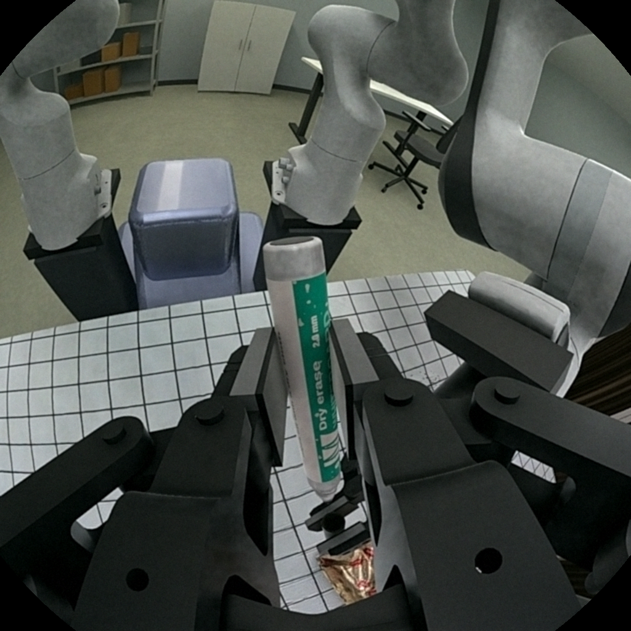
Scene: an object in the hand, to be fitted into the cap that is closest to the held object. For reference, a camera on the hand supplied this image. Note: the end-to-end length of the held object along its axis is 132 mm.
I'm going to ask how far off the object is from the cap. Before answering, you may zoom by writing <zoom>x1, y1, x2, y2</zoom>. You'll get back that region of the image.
<zoom>280, 470, 380, 570</zoom>
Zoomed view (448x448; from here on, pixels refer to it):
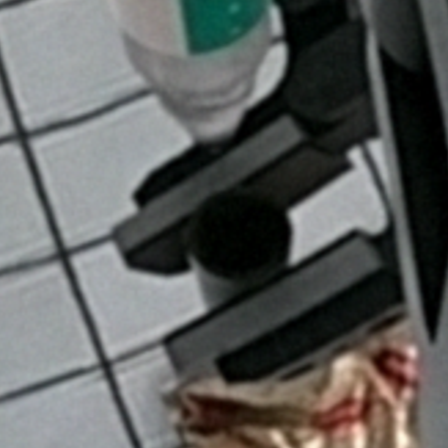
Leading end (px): (214, 146)
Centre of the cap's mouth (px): (239, 232)
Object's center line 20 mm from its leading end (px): (202, 70)
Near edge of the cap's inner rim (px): (243, 270)
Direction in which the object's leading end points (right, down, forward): [0.10, 0.90, 0.41]
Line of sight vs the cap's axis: 20.0°
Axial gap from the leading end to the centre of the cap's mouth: 39.9 mm
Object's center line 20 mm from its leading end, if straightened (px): (206, 75)

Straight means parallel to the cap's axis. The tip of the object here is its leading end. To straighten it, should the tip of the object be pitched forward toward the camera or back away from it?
The tip should be pitched back away from the camera.

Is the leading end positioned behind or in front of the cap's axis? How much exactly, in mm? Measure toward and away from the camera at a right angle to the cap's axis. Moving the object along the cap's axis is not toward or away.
2.5 mm in front

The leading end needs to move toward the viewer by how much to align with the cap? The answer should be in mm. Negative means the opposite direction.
-2.5
